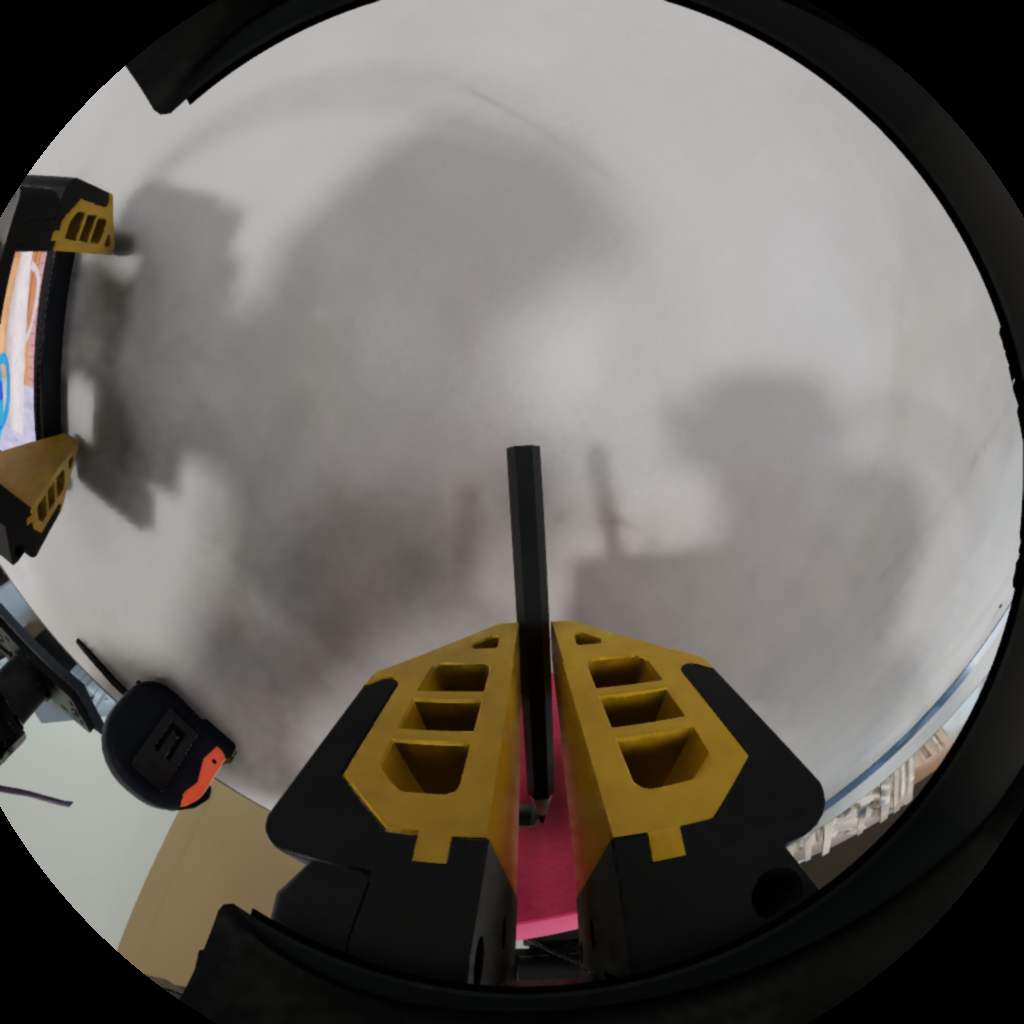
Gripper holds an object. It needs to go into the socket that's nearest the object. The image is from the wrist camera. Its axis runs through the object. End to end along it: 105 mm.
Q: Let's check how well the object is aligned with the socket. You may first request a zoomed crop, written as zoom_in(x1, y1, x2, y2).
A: zoom_in(460, 750, 600, 890)
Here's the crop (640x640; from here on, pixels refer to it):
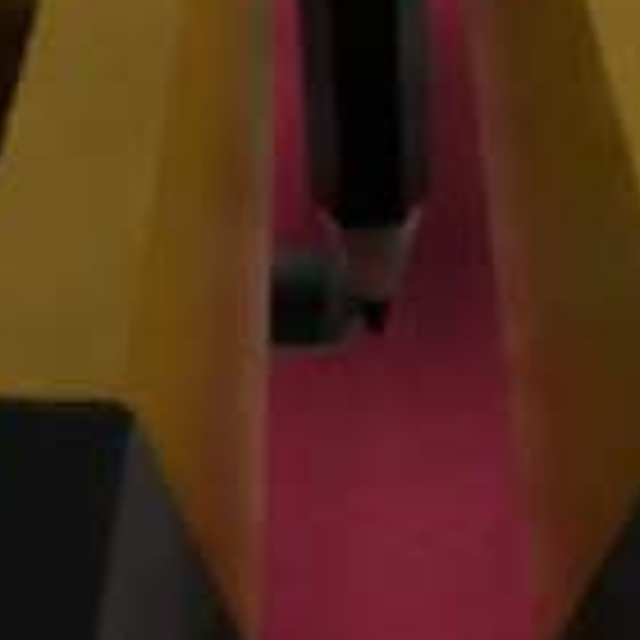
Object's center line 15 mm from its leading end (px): (369,170)
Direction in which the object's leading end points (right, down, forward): [0.06, 1.00, 0.05]

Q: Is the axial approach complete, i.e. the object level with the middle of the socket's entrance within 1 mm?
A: No
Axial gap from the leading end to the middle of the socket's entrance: 8.7 mm
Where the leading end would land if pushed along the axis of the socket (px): (365,377)
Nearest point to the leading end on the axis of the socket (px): (310,247)

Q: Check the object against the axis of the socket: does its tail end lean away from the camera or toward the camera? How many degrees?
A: 18 deg away

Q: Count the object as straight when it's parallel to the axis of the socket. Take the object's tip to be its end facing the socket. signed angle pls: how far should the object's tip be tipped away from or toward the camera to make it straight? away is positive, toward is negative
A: +18°

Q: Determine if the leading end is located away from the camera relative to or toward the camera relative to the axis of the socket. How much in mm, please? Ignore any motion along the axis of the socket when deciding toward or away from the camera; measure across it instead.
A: 5.8 mm toward

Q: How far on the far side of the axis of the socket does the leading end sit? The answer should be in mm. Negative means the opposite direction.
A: -5.8

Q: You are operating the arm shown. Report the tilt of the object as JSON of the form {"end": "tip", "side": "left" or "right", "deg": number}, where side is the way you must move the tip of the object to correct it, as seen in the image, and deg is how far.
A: {"end": "tip", "side": "left", "deg": 8}
